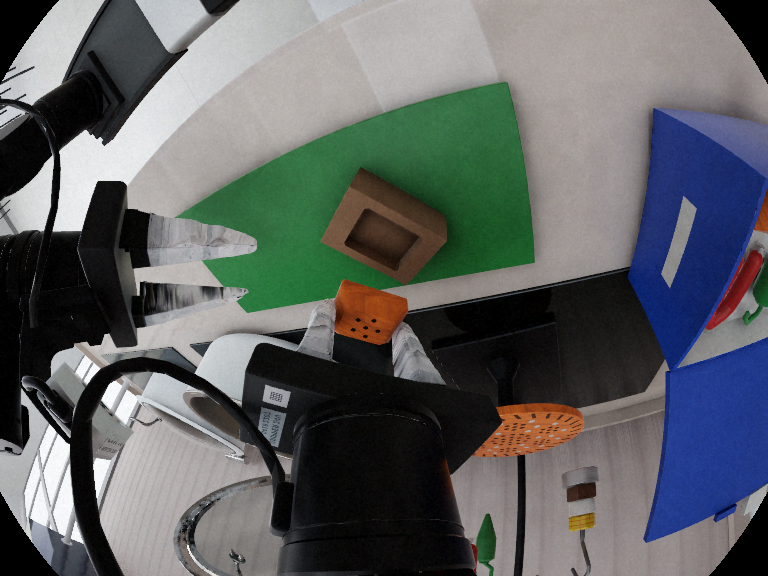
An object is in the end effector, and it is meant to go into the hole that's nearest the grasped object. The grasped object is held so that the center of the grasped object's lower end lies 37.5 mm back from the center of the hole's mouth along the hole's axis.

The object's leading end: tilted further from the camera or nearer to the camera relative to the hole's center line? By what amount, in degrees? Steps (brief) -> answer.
If it were straight, the object would be seen about 50° from end-on
It's seen about 43° from end-on
Its rear end leans 50 - 43 = 7° nearer to the camera, so its leading end points further from the camera
Answer: 7° further
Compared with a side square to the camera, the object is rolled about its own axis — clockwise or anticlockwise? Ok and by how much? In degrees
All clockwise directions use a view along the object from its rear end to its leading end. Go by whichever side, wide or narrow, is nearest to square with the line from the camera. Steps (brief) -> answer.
Across its leading end, its midline runs from (335, 297) to (396, 315)
Square to the camera, that would run from (334, 304) to (399, 308)
So it's rolled about 17° clockwise
Answer: 17° clockwise
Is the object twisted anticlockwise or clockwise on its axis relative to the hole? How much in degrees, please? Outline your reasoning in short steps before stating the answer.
Across its leading end, its midline runs from (335, 297) to (396, 315)
Matched to the hole, that would run from (337, 294) to (395, 318)
So it's rolled about 7° anticlockwise
Answer: 7° anticlockwise
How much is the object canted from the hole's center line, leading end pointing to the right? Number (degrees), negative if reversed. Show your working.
Leading end at (367, 306)
10 mm back along its center line: (366, 317)
If it were straight, that would be at (364, 318)
The difference has a component of 1.9 px to the right
At about 1.57 px/mm, that's 1.9 / 1.57 = 1.2 mm
Its rear end leans asin(1.2 / 10) = 7° that way, so its leading end points to the left
Answer: -7
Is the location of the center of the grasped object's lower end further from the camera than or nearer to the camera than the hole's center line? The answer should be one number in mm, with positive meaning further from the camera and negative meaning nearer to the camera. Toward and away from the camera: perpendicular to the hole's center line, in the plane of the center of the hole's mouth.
26.4
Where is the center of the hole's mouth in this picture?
(382, 241)
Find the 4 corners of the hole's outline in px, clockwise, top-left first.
(365, 206), (424, 239), (396, 272), (343, 244)
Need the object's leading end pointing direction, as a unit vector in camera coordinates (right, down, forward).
[0.00, -0.63, 0.78]
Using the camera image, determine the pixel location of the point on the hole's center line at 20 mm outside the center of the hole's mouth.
(377, 260)
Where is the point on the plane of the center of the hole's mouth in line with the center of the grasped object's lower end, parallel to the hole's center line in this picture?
(376, 269)
